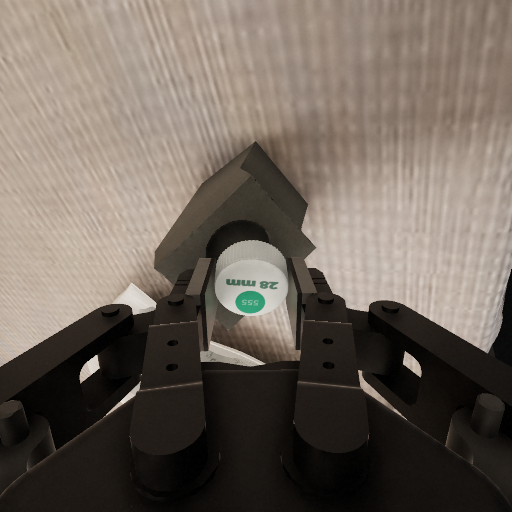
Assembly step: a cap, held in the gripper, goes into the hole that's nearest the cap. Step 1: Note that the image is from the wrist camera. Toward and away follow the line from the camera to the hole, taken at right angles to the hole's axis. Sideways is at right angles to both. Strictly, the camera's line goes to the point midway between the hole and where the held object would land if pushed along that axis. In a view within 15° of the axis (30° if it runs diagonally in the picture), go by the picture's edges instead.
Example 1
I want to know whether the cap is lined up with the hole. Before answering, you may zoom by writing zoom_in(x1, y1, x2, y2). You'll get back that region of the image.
zoom_in(170, 180, 330, 340)
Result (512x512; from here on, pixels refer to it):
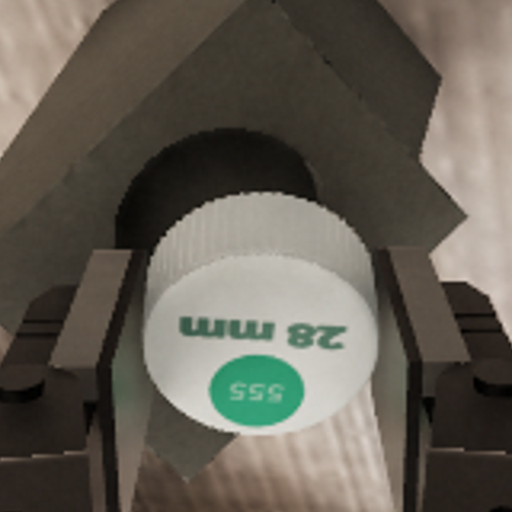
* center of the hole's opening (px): [225, 237]
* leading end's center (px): [260, 288]
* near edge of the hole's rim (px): [168, 145]
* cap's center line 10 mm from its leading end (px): [261, 334]
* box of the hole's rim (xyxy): [113, 128, 331, 340]
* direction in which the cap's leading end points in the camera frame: [-0.02, -0.56, 0.83]
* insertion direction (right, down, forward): [-0.23, -0.33, 0.92]
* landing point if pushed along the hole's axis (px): [237, 251]

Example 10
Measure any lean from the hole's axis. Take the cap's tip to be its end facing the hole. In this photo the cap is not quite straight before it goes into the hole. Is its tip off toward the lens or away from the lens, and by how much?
Toward the lens, 6.8°

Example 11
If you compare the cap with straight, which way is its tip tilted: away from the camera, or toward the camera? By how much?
Toward the camera, 6.8 degrees

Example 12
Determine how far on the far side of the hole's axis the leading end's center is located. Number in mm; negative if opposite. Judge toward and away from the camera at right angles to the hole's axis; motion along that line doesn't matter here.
2.9

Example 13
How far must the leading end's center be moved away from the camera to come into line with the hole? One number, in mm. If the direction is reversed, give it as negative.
-2.9

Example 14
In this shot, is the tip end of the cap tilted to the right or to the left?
It's tilted to the right.

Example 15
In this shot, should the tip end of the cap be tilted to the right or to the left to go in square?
It should be tilted to the left.
